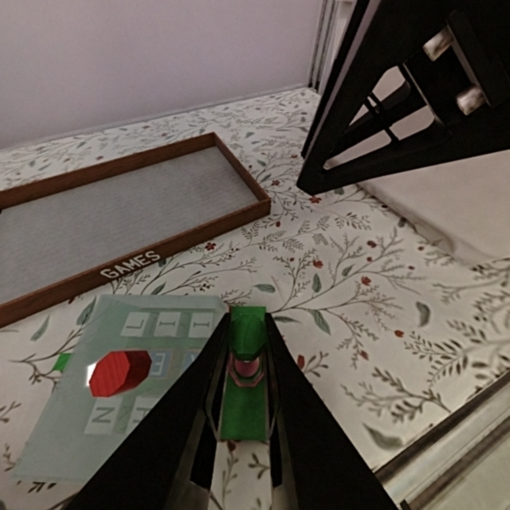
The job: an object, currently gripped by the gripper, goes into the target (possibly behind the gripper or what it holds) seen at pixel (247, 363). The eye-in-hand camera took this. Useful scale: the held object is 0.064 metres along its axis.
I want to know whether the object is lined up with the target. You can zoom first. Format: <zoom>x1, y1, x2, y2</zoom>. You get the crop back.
<zoom>150, 310, 330, 490</zoom>
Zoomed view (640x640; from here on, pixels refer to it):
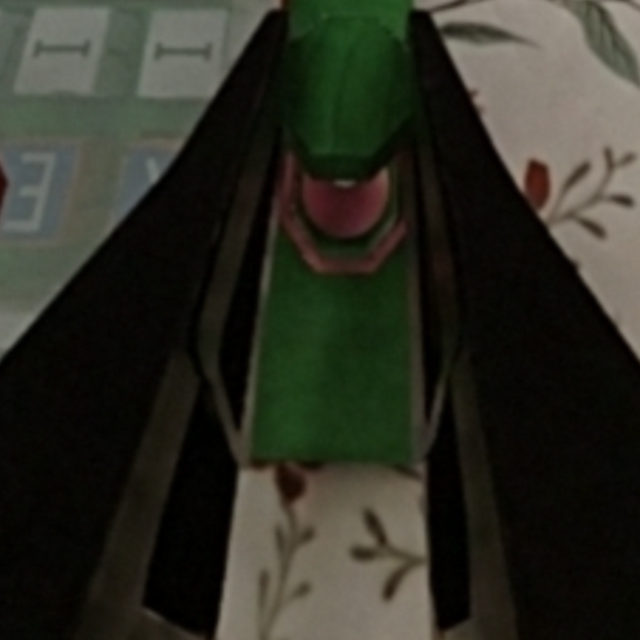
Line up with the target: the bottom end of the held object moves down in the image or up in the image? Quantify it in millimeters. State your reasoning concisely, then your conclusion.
Leading end at x=345, y=201, target at x=346, y=188
Gap along the axis ≈ 7.0 mm
Pushed straight in, it lands at x=347, y=198
Its miss has a component of 9.5 px down in the image
Scale that way ≈ 4.97 px/mm
Offset = 9.5 / 4.97 = 1.9 mm
Answer: Up, 1.9 mm
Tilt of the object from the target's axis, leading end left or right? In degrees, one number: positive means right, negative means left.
-4
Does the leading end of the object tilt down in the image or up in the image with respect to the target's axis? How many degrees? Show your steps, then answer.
Leading end at x=345, y=201
50 mm back along its center line: x=346, y=114
If it were straight, that would be at x=320, y=242
The difference has a component of 126.5 px up in the image
At about 7.27 px/mm, that's 126.5 / 7.27 = 17.4 mm
Its back end leans asin(17.4 / 50) = 20° that way, so its leading end points down in the image
Answer: Down, 20°
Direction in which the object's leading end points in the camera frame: [-0.03, 0.76, 0.64]
